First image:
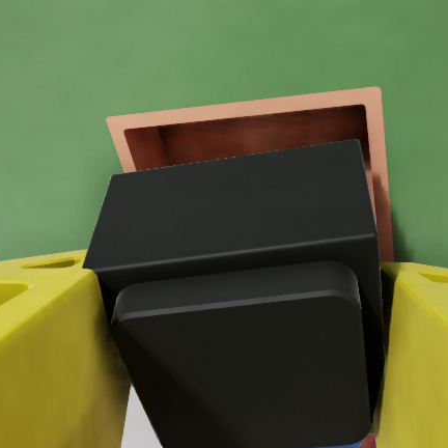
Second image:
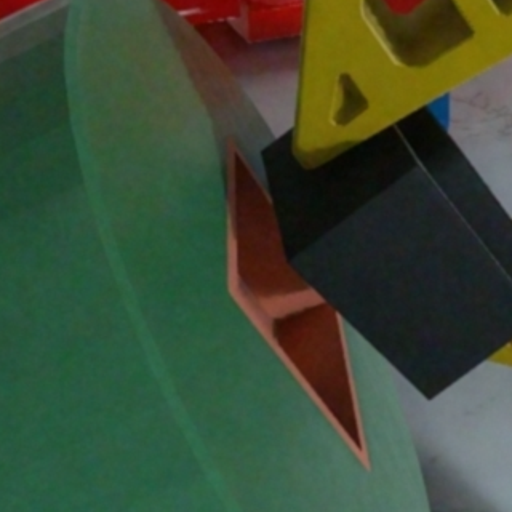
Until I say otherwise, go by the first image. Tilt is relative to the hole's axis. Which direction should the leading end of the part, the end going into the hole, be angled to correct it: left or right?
right
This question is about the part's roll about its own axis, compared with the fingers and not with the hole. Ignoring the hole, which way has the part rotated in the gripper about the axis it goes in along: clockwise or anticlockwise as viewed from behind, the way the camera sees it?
anticlockwise
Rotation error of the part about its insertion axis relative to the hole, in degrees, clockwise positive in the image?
+2
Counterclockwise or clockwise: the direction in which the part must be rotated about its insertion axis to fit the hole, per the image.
counterclockwise
